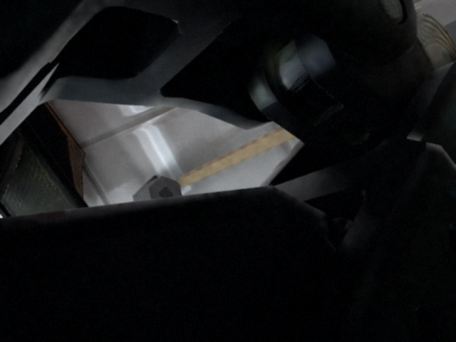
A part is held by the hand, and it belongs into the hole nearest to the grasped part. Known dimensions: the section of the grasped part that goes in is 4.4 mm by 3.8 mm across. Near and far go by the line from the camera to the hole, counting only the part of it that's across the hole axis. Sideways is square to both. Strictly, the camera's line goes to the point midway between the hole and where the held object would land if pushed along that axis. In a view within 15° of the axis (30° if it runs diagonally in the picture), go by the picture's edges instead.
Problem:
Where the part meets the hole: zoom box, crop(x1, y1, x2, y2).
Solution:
crop(130, 140, 230, 240)
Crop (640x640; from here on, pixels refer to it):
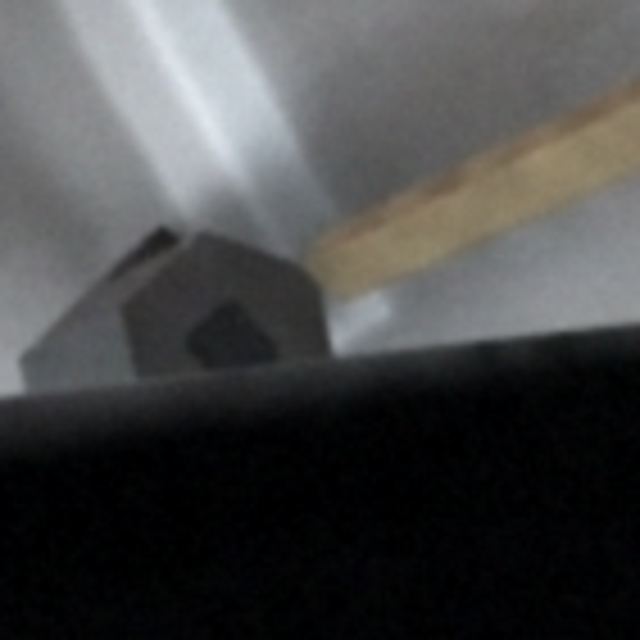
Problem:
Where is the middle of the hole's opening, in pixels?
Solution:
(232, 347)
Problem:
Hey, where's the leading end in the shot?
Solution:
(336, 267)
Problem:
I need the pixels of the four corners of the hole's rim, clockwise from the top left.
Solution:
(181, 340), (231, 294), (283, 354), (234, 401)
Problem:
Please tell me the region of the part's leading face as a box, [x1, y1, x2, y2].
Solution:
[300, 227, 372, 307]
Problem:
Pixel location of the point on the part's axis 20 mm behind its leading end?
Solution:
(487, 196)
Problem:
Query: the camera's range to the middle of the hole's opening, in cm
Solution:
19.3 cm
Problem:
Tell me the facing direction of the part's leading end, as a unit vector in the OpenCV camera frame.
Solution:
[-0.57, 0.25, 0.78]
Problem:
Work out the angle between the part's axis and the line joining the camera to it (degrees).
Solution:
32
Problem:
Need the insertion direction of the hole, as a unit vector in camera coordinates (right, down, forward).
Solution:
[-0.45, 0.19, 0.87]
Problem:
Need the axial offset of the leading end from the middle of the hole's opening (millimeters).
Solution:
2
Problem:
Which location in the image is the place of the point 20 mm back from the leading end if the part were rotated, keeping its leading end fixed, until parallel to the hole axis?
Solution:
(449, 215)
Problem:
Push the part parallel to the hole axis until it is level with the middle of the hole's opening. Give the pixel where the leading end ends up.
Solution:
(327, 271)
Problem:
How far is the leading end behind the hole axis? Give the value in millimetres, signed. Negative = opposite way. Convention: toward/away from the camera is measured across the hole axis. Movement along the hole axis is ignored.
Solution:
9
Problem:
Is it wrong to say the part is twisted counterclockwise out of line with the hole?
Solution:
No
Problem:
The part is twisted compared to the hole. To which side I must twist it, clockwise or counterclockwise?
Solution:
Clockwise
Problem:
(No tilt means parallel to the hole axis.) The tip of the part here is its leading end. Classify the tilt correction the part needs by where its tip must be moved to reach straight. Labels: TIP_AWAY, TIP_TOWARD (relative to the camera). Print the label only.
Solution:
TIP_AWAY
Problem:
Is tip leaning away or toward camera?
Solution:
toward
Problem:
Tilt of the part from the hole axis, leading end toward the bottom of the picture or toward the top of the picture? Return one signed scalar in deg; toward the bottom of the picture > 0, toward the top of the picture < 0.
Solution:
0
